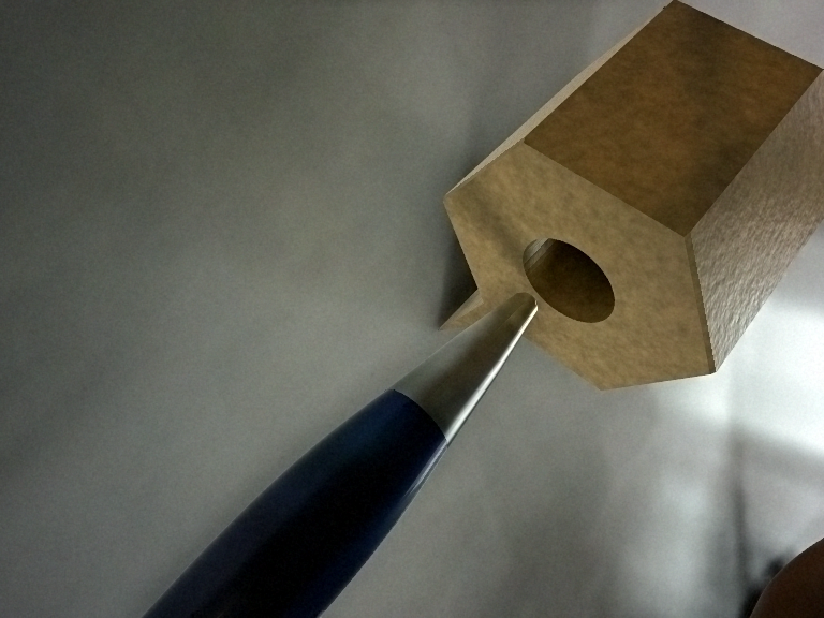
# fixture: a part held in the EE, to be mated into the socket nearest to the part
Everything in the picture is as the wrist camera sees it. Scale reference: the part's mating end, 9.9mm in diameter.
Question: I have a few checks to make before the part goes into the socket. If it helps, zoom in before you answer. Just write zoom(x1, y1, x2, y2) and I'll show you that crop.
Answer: zoom(360, 180, 730, 550)
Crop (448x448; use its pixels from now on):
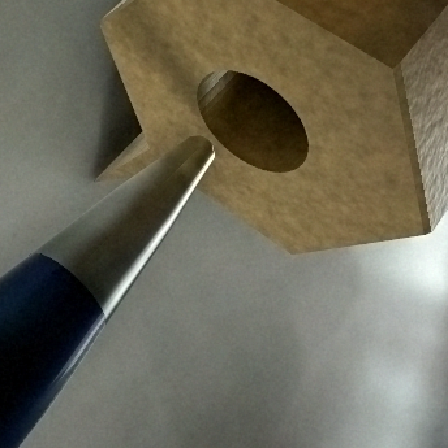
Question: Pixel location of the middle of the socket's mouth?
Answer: x=250, y=122
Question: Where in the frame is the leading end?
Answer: x=204, y=145
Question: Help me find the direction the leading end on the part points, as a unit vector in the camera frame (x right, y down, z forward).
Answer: [0.67, -0.62, 0.41]
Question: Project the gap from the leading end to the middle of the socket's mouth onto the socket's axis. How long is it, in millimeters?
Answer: 2.3 mm
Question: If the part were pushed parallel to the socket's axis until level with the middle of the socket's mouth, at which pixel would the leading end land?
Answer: x=219, y=129
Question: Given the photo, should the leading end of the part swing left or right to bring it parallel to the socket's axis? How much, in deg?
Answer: left, 1°
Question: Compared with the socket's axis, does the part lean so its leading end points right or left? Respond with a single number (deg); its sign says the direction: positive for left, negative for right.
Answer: -1
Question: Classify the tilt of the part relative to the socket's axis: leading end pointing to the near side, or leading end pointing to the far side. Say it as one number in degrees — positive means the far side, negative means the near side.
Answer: -1
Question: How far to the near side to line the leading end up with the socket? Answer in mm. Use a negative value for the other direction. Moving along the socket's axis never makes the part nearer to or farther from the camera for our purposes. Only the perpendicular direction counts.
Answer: 4.0
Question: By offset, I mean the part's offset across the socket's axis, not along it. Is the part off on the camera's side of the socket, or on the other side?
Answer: the other side
